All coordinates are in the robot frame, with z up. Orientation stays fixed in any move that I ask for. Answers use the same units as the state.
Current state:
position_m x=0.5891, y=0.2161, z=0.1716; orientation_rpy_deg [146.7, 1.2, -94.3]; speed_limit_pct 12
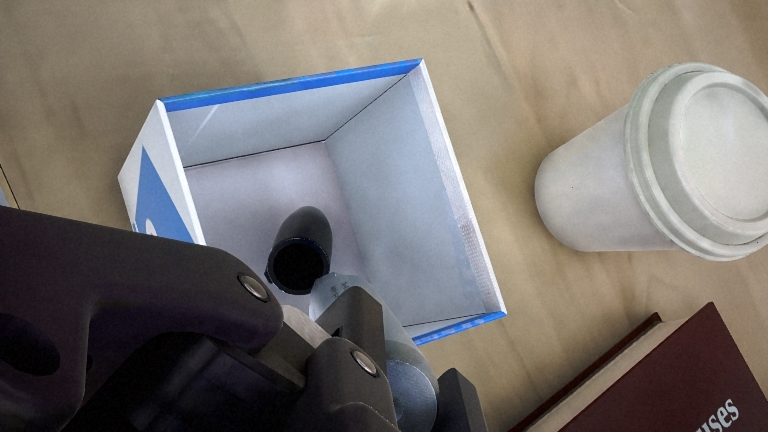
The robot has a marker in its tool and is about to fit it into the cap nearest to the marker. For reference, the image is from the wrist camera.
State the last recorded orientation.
[146.7, 1.2, -94.3]
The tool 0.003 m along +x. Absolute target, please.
x=0.5921, y=0.2161, z=0.1716
